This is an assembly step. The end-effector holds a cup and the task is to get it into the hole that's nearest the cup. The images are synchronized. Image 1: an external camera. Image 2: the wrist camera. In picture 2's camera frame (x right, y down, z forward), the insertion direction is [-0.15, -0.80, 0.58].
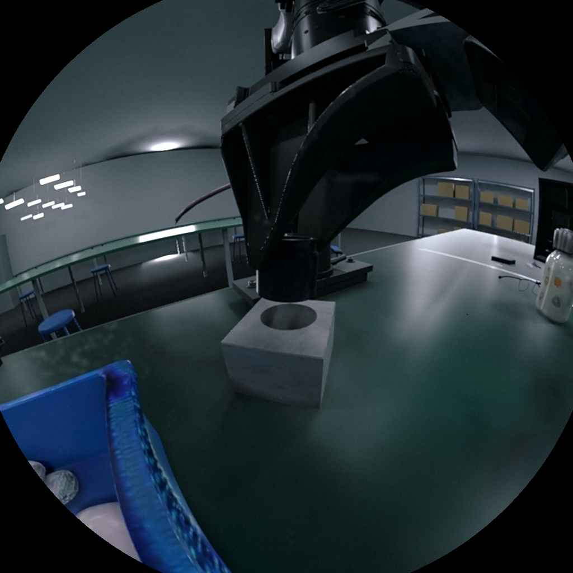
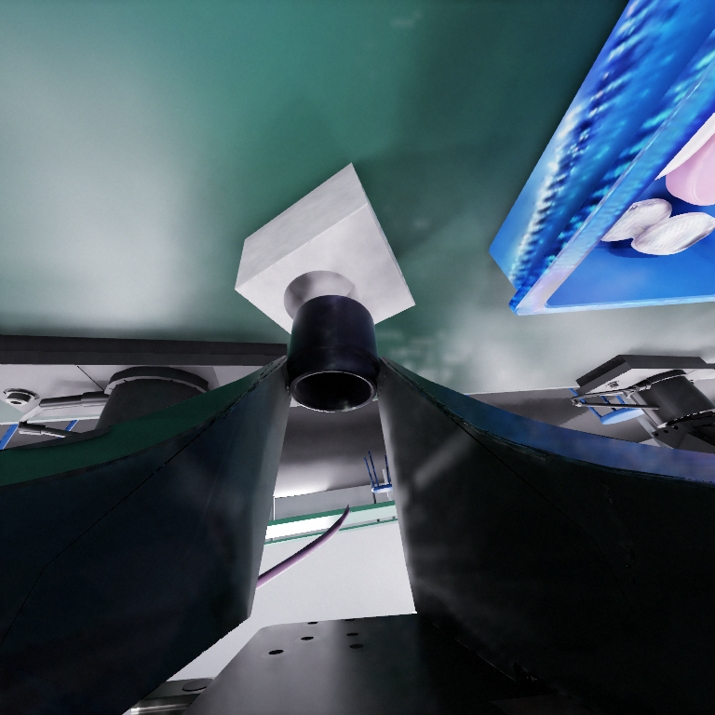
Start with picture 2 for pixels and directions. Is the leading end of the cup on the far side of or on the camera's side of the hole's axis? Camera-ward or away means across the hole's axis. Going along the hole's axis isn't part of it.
Camera's side
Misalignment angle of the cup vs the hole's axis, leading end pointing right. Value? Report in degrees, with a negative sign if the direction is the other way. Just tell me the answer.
6
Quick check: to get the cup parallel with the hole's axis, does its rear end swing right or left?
Right
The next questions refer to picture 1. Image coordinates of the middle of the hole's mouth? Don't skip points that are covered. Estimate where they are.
(288, 315)
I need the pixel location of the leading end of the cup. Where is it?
(286, 293)
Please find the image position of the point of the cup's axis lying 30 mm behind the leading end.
(287, 247)
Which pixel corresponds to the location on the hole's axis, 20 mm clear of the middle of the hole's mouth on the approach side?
(287, 289)
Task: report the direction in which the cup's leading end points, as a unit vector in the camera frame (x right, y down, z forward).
[-0.02, 0.95, 0.30]
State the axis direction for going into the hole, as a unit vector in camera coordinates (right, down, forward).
[0.05, 0.93, 0.36]
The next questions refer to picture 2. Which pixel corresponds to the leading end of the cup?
(334, 326)
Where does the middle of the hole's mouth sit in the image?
(323, 304)
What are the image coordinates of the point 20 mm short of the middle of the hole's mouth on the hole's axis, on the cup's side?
(326, 332)
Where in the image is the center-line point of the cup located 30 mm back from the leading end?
(334, 380)
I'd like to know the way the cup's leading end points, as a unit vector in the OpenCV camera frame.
[-0.06, -0.80, 0.60]
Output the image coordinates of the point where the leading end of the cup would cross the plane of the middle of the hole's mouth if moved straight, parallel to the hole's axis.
(330, 298)
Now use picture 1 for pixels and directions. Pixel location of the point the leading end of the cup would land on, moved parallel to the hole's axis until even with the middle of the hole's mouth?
(287, 319)
